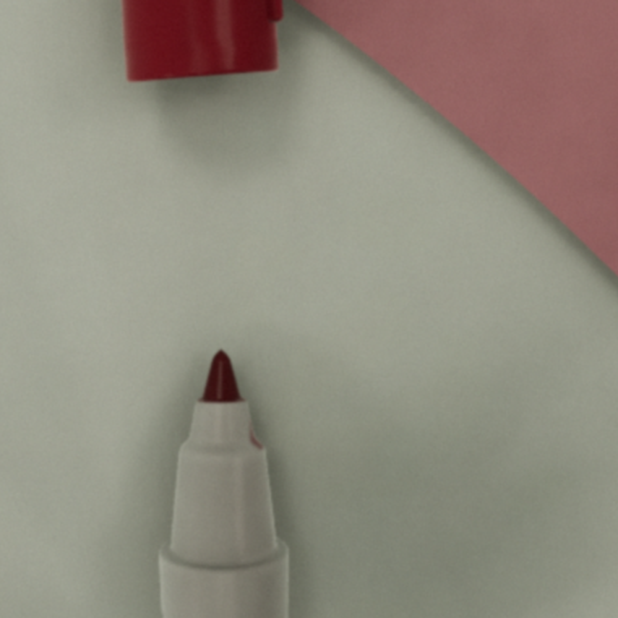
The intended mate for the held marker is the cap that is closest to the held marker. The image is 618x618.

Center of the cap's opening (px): (202,75)
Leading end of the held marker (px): (221,348)
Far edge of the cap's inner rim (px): (202,76)
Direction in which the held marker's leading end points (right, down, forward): [0.00, -0.97, -0.22]
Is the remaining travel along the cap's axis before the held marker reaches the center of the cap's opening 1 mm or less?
No
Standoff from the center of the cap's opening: 32.2 mm
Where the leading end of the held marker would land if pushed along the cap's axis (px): (200,76)
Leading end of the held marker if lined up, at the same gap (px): (224,366)
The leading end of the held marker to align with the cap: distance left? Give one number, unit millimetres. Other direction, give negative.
-0.2
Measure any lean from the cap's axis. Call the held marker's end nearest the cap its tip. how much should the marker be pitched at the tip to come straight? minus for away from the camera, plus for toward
+15°
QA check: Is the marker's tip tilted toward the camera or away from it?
The tip is tilted 15° away from the camera.
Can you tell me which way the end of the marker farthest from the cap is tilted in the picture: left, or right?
Left
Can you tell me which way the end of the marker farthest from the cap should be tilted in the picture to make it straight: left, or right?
Right
